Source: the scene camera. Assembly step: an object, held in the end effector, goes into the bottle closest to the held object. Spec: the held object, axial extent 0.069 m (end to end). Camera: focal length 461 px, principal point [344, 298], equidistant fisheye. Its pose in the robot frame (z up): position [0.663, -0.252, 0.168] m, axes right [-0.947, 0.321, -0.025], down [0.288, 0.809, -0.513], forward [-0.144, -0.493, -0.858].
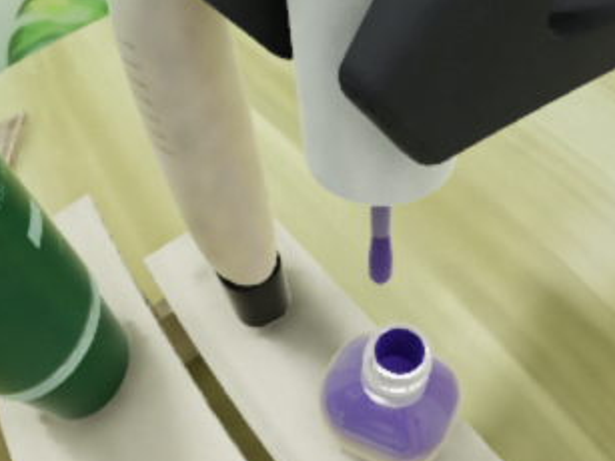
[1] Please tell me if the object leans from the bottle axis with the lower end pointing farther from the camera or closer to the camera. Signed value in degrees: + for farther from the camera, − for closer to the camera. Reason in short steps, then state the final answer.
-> Lower end at [380, 277]
20 mm back along its center line: [380, 195]
If it were straight, that would be at [386, 191]
The difference has a component of 4.3 px closer to the camera
At about 5.58 px/mm, that's 4.3 / 5.58 = 0.8 mm
Its top leans asin(0.8 / 20) = 2° that way, so its lower end points farther from the camera
Final answer: 2
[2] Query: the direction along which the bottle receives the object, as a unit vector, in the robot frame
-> [0.00, 0.00, -1.00]
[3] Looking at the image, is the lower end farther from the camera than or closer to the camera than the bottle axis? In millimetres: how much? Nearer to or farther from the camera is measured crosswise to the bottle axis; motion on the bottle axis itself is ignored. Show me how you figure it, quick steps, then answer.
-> Lower end at [380, 277], bottle at [399, 350]
Gap along the axis ≈ 12.7 mm
Pushed straight in, it lands at [377, 314]
Its miss has a component of 32.7 px farther from the camera
Scale that way ≈ 4.87 px/mm
Offset = 32.7 / 4.87 = 6.7 mm
Final answer: Farther, 6.7 mm
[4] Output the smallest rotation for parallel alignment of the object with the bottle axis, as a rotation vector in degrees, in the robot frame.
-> [1, -3, 0]
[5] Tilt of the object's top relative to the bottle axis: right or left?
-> Left
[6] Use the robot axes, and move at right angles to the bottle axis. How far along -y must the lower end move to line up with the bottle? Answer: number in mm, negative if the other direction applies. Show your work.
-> Move right ≈ 4.9 mm, along [-0.88, 0.47, 0.00]
Move farther from the camera ≈ -6.7 mm, along [-0.47, -0.88, 0.00]
y: 4.9 × 0.47 + -6.7 × -0.88 = 8.2 mm
Final answer: -8.2
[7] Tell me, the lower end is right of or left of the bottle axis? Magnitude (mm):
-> Left, 4.9 mm
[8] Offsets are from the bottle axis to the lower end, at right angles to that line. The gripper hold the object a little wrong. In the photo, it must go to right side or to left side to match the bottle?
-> Right side
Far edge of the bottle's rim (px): [402, 328]
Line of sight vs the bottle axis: 25 degrees
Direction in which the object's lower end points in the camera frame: [0.06, 0.48, 0.87]
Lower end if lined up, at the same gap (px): [406, 316]
